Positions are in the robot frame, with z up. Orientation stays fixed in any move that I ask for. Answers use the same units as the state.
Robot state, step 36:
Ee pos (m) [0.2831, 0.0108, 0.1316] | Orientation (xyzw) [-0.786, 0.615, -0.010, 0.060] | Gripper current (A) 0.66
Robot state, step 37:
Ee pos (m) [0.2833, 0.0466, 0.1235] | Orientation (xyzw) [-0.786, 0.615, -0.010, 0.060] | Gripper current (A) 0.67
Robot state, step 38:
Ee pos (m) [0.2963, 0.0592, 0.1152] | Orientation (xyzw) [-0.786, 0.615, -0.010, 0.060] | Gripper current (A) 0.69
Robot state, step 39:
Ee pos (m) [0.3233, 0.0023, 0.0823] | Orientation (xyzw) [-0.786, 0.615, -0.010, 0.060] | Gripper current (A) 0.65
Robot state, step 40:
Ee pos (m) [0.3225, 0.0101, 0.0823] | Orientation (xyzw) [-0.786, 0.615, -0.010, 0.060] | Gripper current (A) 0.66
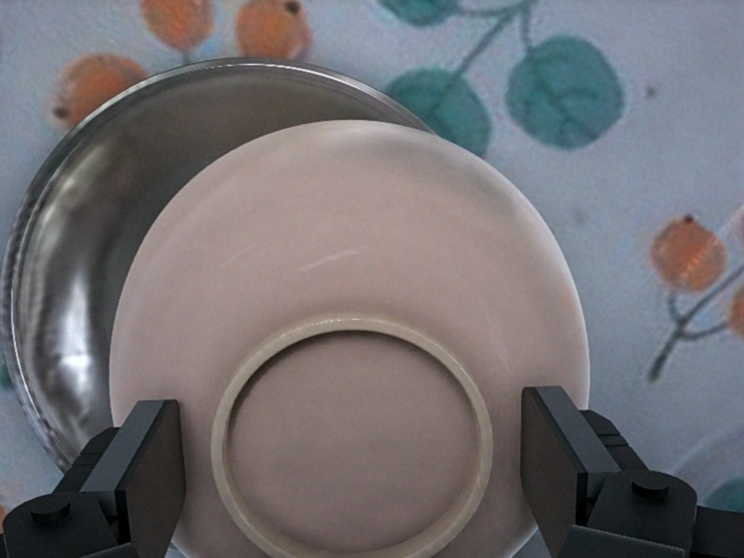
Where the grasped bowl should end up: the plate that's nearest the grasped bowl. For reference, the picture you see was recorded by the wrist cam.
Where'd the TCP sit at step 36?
[0.2831, 0.0108, 0.1316]
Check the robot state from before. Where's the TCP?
[0.3225, 0.0101, 0.0823]
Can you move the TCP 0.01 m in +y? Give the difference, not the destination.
[0.0000, 0.0100, 0.0000]
